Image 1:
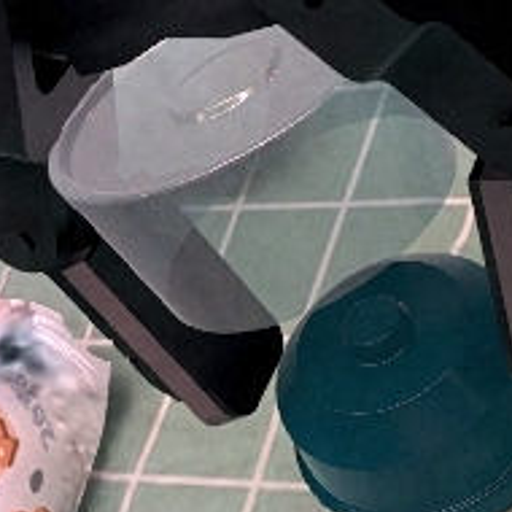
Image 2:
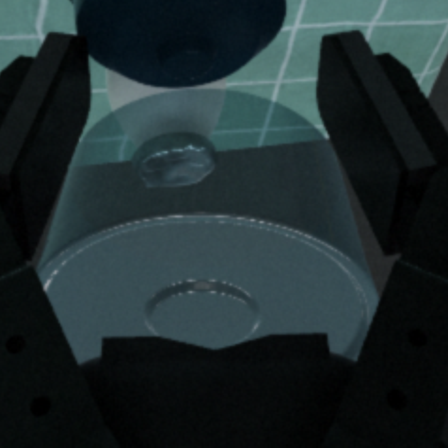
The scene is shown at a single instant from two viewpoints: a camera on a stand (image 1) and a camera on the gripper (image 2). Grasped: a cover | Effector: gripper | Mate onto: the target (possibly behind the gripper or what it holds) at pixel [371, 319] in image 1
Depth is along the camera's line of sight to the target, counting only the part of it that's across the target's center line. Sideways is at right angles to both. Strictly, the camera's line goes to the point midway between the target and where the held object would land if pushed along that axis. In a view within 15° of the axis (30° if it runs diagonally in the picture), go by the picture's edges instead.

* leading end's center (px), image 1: (308, 219)
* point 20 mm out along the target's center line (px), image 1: (321, 241)
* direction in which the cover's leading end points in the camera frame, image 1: [0.43, 0.69, 0.59]
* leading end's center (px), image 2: (204, 184)
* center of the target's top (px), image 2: (188, 66)
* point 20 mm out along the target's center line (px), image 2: (201, 161)
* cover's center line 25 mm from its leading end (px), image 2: (202, 318)
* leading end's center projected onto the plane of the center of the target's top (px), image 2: (188, 65)
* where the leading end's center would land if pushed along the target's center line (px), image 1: (371, 318)
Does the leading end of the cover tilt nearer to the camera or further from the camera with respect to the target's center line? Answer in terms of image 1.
nearer
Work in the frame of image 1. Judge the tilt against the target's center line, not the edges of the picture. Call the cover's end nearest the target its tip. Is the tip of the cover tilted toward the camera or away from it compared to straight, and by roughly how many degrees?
Toward the camera, 15°
